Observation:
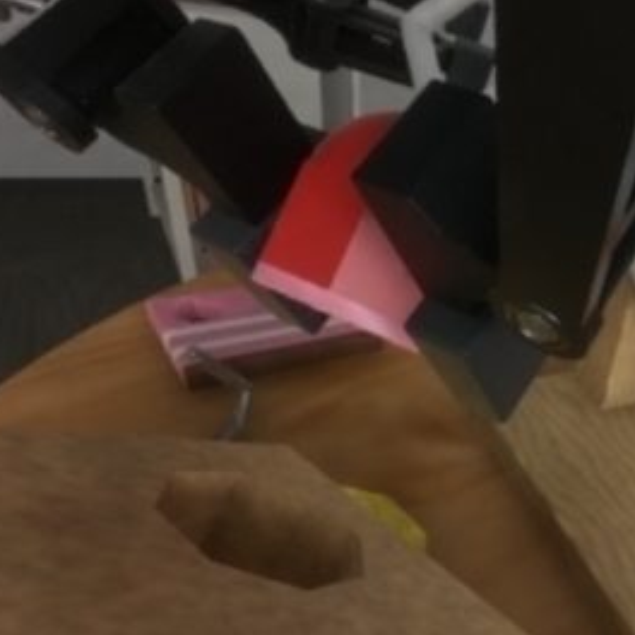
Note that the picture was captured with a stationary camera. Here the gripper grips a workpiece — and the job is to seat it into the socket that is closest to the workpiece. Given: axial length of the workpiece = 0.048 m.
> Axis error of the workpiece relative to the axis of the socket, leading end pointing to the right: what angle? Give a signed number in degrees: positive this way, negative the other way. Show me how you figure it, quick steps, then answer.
Leading end at x=355, y=325
30 mm back along its center line: x=466, y=81
If it were straight, that would be at x=490, y=85
The difference has a component of 23.9 px to the left
At about 9.71 px/mm, that's 23.9 / 9.71 = 2.5 mm
Its rear end leans asin(2.5 / 30) = 5° that way, so its leading end points to the right
So: 5
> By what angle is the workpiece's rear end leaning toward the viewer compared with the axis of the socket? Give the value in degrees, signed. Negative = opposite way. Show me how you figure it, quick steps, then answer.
If it were straight, the workpiece would be seen about 83° from end-on
It's seen about 89° from end-on
Its rear end leans 89 - 83 = 6° away from the viewer, so its leading end points toward the viewer
So: -6
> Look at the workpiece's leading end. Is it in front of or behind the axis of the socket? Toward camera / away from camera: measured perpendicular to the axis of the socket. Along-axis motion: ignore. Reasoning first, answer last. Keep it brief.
Leading end at x=355, y=325, socket at x=270, y=524
Gap along the axis ≈ 25.2 mm
Pushed straight in, it lands at x=247, y=518
Its miss has a component of 3.8 px toward the viewer
Scale that way ≈ 3.99 px/mm
Offset = 3.8 / 3.99 = 1.0 mm
So: In front
